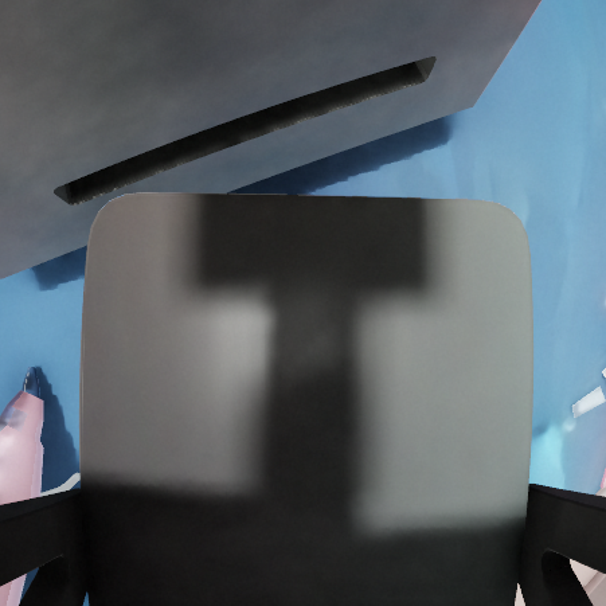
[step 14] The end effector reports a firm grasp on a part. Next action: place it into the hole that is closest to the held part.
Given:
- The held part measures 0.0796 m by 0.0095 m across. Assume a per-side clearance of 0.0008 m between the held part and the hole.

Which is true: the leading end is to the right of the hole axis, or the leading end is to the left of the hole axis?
Right
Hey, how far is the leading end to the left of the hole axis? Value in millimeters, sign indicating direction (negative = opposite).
-5.6
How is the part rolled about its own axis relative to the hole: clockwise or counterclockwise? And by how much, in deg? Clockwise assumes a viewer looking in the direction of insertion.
Counterclockwise, 1°
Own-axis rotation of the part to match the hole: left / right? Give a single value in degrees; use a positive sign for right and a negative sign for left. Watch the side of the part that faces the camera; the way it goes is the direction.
+1
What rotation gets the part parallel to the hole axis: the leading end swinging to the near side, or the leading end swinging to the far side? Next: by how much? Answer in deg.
0°
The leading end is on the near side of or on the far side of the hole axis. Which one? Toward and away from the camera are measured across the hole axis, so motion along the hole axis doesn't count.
Near side
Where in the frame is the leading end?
x=311, y=199
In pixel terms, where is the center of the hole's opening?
x=250, y=127
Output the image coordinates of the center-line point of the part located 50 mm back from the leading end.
x=306, y=482
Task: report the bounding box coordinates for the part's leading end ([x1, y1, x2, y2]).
[109, 189, 511, 210]
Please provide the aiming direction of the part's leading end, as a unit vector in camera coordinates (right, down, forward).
[0.02, -0.97, 0.22]
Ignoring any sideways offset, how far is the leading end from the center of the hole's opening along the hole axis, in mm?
19.1 mm
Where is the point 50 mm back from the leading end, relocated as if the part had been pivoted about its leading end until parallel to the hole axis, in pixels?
x=417, y=462
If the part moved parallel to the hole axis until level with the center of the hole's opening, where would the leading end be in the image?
x=274, y=110
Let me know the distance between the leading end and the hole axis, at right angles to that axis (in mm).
6.3 mm
